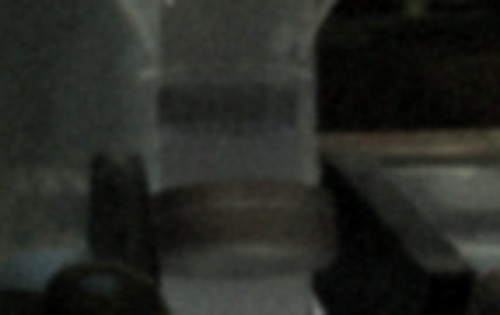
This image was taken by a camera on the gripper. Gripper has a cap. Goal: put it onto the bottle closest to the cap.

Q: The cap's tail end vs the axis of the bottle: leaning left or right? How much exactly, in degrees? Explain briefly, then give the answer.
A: Leading end at (236, 199)
10 mm back along its center line: (240, 271)
If it were straight, that would be at (236, 272)
The difference has a component of 3.8 px right
At about 7.38 px/mm, that's 3.8 / 7.38 = 0.5 mm
Its tail end leans asin(0.5 / 10) = 3° that way, so its leading end points left
Answer: 3 deg right

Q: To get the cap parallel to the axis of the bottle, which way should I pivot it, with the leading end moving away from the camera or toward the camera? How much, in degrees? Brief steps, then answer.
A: If it were straight, the cap would be seen about 88° from end-on
It's seen about 79° from end-on
Its tail end leans 88 - 79 = 9° toward the camera, so its leading end points away from the camera
Answer: 9 deg toward

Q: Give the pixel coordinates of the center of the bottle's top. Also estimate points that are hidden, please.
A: (224, 130)

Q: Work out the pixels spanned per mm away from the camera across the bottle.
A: 0.6

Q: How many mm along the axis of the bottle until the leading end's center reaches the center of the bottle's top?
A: 10.8 mm

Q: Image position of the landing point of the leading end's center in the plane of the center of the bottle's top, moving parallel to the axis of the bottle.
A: (235, 122)
